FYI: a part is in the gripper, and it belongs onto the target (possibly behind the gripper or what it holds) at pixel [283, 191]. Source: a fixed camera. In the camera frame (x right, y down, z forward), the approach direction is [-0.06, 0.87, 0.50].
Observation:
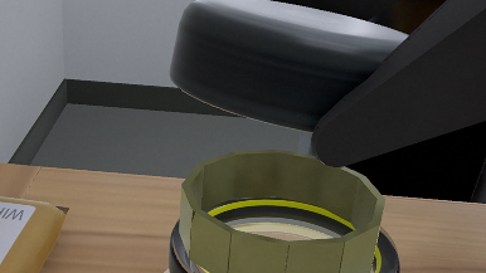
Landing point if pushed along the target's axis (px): (280, 191)
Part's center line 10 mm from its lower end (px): (306, 38)
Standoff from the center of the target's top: 17.0 mm
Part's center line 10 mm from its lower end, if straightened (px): (300, 39)
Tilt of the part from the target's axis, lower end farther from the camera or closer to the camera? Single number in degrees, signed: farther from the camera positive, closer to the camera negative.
-9
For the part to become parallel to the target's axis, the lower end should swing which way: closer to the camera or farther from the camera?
Farther
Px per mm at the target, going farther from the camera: 2.6
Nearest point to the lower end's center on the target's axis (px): (294, 99)
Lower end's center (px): (292, 99)
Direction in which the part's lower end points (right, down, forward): [-0.18, 0.91, 0.36]
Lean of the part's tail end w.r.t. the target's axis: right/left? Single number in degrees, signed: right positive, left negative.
6
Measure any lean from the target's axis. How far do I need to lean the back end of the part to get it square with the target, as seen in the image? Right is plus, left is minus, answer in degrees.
-6°
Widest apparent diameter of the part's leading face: 255 px
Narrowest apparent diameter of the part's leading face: 52 px
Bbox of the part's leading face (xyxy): [168, 66, 417, 140]
